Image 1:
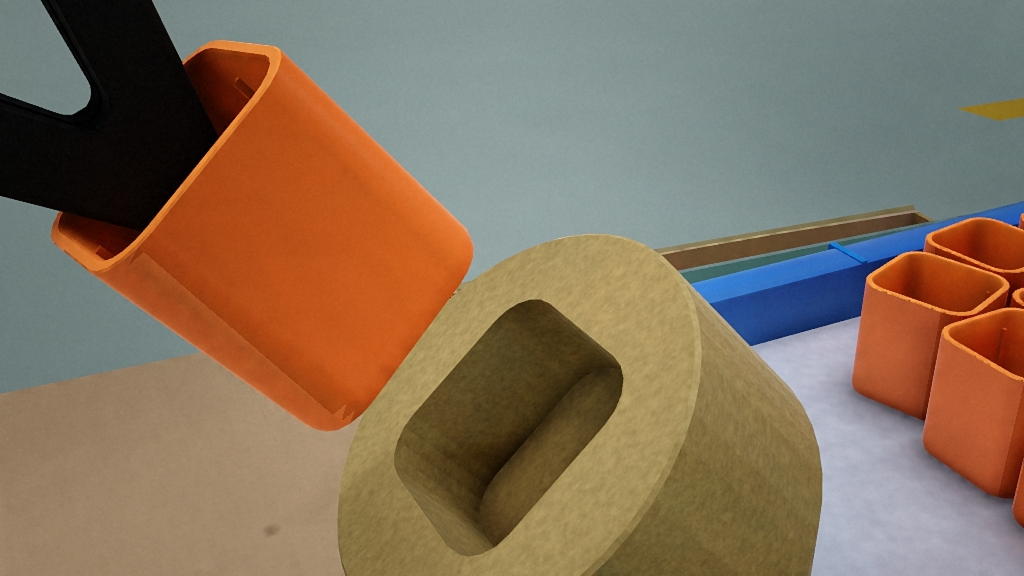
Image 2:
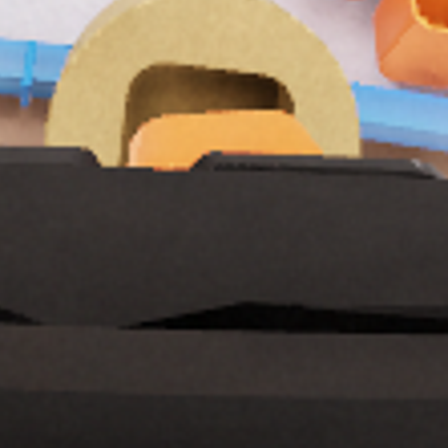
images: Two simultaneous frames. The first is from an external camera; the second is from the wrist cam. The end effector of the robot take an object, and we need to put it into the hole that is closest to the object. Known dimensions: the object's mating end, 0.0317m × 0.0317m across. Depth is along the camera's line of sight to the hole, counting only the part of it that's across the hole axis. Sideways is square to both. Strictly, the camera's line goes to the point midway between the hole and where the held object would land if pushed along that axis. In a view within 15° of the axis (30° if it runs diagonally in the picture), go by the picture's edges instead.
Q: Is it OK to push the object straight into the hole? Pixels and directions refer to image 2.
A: Not yet. Turn the object 11 deg clockwise, as seen from its back end. Then guide it straight in.
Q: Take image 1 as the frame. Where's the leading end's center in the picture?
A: x=364, y=315
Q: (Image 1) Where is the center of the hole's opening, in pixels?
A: x=501, y=419
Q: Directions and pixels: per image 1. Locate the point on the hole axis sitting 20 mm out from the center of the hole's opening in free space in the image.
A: x=410, y=348
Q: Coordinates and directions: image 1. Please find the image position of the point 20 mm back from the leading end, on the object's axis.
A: x=253, y=224
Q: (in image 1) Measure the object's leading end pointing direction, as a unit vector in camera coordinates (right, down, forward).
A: [0.61, 0.57, 0.55]
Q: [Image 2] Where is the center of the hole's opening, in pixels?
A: x=204, y=151
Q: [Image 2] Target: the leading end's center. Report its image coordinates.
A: x=221, y=197
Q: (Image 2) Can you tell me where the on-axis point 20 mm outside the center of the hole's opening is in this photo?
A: x=213, y=180
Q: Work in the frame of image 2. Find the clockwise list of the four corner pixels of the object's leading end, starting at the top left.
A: x=127, y=117, x=305, y=106, x=308, y=273, x=140, y=285
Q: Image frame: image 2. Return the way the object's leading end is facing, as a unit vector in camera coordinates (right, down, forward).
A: [0.05, -0.34, 0.94]
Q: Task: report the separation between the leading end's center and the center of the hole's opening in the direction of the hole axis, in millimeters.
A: 29.1
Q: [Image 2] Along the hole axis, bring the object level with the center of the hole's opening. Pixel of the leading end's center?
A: x=207, y=152
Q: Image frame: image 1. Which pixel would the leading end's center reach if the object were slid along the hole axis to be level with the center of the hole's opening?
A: x=501, y=422
